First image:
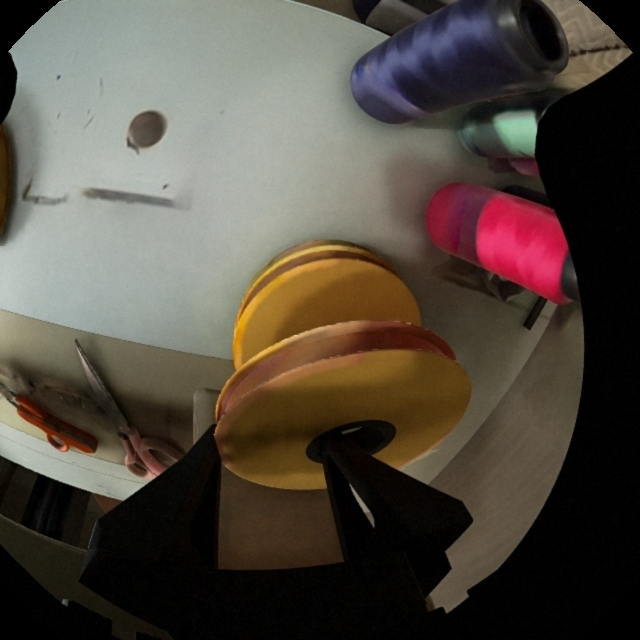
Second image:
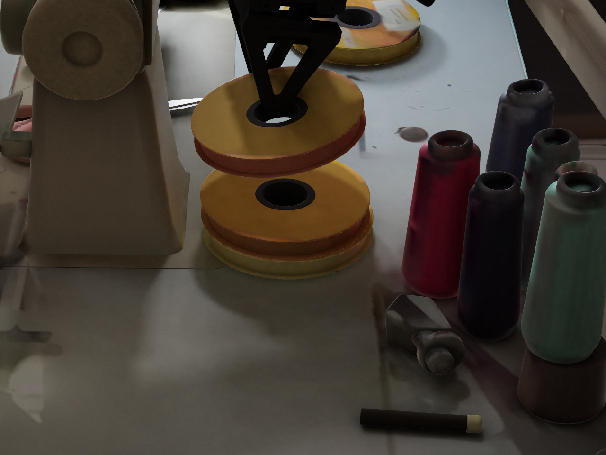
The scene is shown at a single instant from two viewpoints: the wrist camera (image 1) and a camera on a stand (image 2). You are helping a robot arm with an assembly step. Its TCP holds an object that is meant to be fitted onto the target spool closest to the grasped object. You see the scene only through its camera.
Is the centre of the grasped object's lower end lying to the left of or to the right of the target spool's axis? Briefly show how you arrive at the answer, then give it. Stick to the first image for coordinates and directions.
Leading end at (344, 418), target spool at (333, 353)
Gap along the axis ≈ 49.2 mm
Pushed straight on, it lands at (323, 358)
Its miss has a component of 10.9 px to the left
Scale that way ≈ 1.63 px/mm
Offset = 10.9 / 1.63 = 6.7 mm
=> Left
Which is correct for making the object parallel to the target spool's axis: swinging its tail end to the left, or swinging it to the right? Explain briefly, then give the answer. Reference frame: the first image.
Leading end at (344, 418)
10 mm back along its center line: (349, 435)
If it were straight, that would be at (350, 433)
The difference has a component of 1.4 px to the left
At about 2.16 px/mm, that's 1.4 / 2.16 = 0.6 mm
Its tail end leans asin(0.6 / 10) = 3° that way, so its leading end points to the right
=> Right
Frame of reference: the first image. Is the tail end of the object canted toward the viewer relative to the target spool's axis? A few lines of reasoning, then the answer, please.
If it were straight, the object would be seen about 52° from end-on
It's seen about 60° from end-on
Its tail end leans 60 - 52 = 8° away from the viewer, so its leading end points toward the viewer
=> No
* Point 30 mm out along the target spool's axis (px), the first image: (346, 386)
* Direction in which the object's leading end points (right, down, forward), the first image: [-0.18, -0.61, 0.77]
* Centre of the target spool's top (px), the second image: (285, 193)
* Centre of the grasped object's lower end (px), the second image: (280, 129)
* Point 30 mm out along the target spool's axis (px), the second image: (286, 157)
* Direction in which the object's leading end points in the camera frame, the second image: [0.12, 0.82, 0.56]
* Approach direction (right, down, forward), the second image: [-0.03, 0.84, 0.54]
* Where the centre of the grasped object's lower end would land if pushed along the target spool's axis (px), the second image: (278, 190)
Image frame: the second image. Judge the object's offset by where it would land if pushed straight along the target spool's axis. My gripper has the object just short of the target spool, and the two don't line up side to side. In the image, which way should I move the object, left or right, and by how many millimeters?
Right, 4.7 mm
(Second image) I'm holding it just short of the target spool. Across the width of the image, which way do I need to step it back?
To the right.
